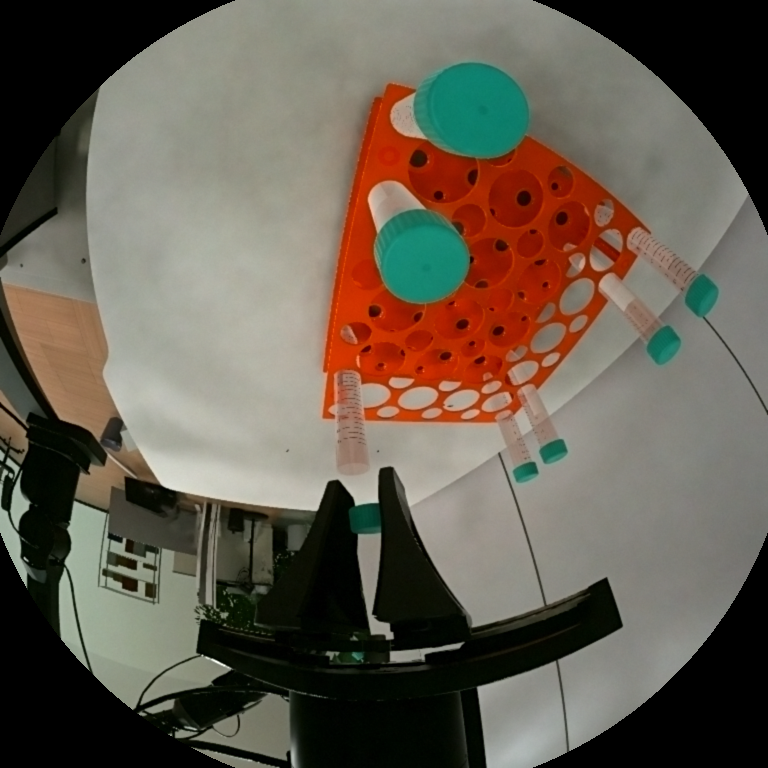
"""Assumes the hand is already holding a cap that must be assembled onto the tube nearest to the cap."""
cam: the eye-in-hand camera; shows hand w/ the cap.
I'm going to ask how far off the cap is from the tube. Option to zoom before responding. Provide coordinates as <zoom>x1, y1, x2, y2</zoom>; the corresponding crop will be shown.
<zoom>300, 450, 420, 570</zoom>
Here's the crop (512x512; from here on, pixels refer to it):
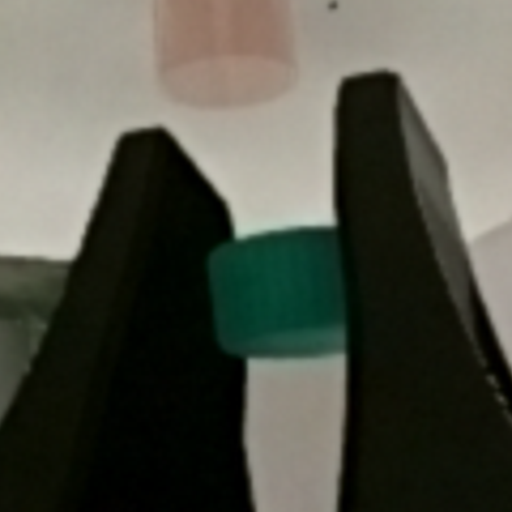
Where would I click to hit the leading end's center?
[302, 252]
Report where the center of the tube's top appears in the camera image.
[228, 85]
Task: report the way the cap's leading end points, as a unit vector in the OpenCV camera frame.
[-0.12, -0.76, 0.64]
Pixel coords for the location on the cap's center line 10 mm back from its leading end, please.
[311, 338]
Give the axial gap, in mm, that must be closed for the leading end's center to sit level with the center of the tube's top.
21.4 mm
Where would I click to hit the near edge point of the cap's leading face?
[302, 225]
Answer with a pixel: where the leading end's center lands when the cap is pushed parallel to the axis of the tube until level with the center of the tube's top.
[285, 78]
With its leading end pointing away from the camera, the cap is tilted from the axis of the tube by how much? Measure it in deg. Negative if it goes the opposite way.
1
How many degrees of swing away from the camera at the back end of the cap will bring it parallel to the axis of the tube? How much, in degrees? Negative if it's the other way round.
1
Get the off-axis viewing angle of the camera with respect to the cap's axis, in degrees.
75°
